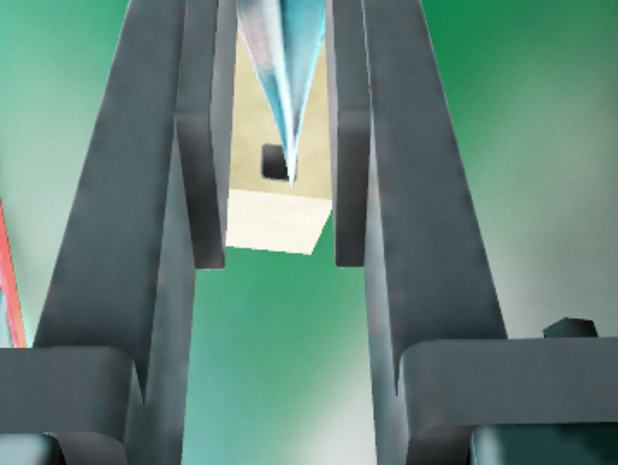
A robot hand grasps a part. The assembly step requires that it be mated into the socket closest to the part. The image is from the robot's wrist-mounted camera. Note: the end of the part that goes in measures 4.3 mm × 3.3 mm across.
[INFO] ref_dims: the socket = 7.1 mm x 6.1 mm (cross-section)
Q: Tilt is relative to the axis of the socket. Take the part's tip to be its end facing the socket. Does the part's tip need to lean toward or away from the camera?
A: It needs to lean toward the camera.
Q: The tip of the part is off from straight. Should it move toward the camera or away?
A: toward
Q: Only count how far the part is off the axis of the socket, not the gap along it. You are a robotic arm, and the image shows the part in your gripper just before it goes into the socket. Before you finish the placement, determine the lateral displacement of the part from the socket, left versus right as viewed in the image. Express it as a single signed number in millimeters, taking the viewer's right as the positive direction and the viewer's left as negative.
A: +3 mm
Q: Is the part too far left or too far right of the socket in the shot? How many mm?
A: Right, 3 mm
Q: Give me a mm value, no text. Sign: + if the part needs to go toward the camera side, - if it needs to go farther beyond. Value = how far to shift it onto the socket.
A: -8
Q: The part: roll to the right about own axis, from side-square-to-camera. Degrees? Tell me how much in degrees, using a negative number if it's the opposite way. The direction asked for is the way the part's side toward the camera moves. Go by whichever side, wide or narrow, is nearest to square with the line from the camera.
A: 8
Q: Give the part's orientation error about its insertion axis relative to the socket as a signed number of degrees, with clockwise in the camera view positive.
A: -11°
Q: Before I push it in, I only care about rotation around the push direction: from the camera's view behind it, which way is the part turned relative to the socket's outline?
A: Counterclockwise
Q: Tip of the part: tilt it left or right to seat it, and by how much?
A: Left by 12°
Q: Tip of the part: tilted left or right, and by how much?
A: Right by 12°
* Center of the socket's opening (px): (279,162)
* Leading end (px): (291,180)
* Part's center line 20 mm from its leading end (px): (287,115)
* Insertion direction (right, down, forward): [-0.21, 0.55, 0.81]
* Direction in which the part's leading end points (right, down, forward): [0.00, 0.55, 0.83]
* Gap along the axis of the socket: 8 mm
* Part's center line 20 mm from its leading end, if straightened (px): (315,115)
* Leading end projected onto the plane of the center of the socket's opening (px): (282,202)
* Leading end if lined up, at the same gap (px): (287,139)
